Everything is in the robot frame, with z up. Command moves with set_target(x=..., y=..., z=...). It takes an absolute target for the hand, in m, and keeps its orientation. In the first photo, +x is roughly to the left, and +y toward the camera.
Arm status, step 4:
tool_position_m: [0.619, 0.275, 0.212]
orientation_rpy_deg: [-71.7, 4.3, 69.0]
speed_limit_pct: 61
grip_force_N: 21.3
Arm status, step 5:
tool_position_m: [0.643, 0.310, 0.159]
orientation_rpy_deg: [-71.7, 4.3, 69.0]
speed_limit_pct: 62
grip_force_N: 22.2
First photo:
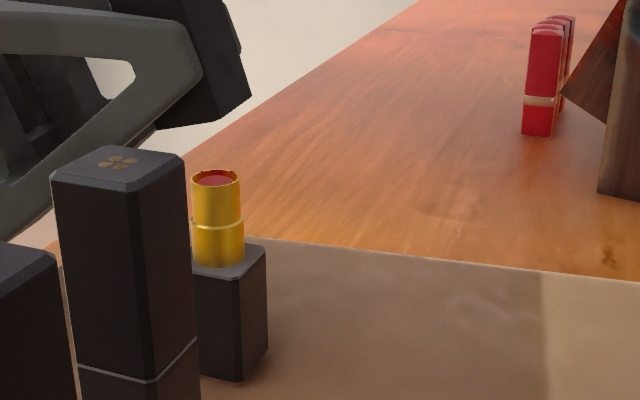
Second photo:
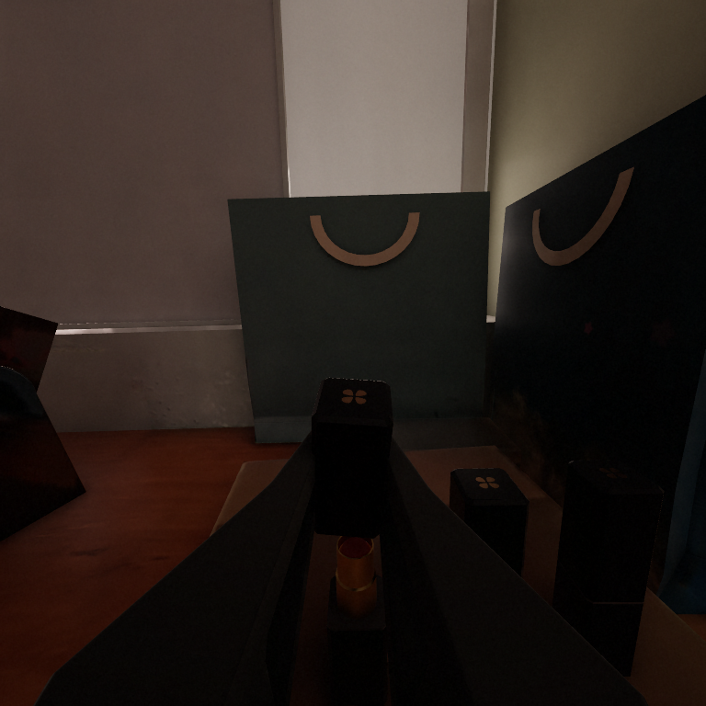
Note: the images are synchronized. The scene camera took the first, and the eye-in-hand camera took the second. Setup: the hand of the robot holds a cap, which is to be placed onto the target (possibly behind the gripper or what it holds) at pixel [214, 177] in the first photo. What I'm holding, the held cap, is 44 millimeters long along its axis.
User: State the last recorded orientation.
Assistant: [-71.7, 4.3, 69.0]

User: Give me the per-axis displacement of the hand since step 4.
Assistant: [0.024, 0.035, -0.053]
